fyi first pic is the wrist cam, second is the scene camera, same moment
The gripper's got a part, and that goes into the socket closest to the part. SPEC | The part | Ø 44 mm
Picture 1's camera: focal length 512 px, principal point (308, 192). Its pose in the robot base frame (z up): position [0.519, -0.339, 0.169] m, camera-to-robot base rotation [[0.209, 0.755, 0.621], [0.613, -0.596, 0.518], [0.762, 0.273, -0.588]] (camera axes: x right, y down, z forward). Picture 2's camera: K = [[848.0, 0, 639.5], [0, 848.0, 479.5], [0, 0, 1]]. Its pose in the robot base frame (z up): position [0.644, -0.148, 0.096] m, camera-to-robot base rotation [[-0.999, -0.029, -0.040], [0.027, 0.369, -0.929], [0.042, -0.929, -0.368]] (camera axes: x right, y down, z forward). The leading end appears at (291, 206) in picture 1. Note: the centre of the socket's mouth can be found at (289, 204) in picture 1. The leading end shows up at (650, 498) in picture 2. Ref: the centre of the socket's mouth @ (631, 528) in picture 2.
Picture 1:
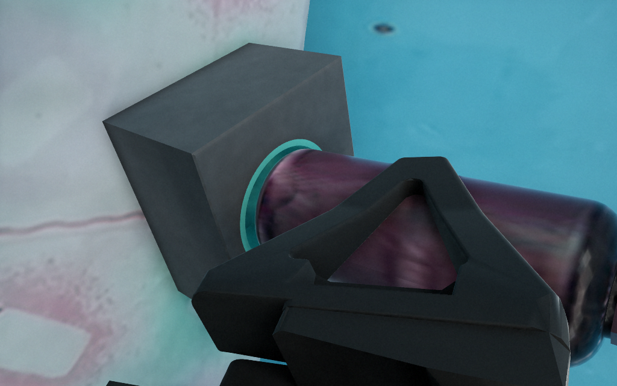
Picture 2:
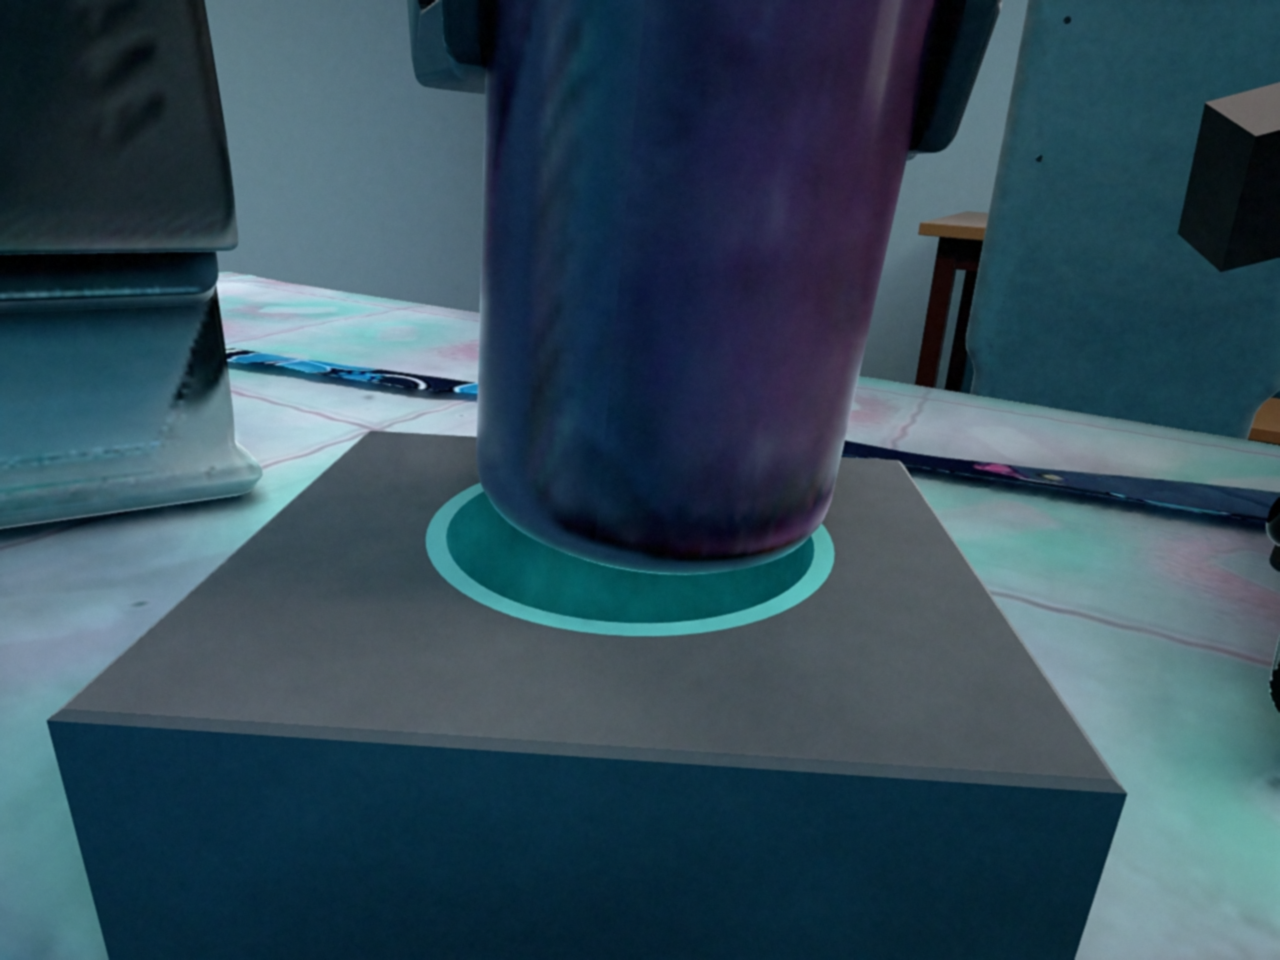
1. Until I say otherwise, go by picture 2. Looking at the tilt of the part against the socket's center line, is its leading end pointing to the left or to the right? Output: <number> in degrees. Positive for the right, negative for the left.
-4

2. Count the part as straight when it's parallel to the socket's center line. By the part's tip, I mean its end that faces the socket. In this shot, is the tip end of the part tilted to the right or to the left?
It's tilted to the left.

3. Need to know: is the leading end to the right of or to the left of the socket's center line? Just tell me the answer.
Right

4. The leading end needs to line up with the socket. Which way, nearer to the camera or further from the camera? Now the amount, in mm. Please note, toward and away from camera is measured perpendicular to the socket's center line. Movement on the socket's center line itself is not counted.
2.2 mm nearer

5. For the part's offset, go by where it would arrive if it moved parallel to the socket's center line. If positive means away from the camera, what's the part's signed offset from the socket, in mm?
+2.2 mm

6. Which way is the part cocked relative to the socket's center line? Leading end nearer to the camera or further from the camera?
Further

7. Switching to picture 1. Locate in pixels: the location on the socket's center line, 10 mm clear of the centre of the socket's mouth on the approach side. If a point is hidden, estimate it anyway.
(309, 212)

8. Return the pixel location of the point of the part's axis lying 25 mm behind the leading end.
(347, 221)

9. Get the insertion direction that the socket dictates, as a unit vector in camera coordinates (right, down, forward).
[-0.76, -0.27, 0.59]

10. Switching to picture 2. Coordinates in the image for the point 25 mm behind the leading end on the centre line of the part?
(674, 303)

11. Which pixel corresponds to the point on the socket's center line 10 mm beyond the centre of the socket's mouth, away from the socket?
(634, 454)

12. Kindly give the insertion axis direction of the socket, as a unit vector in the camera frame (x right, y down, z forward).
[-0.04, 0.93, 0.37]

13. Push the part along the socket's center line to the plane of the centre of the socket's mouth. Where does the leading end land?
(649, 522)

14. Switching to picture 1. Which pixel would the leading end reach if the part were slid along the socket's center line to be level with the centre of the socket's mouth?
(284, 203)

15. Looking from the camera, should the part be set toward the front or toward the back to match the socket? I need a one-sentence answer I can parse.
It should be set toward the back.

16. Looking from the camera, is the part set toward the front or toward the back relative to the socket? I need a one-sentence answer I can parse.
It is set toward the front.
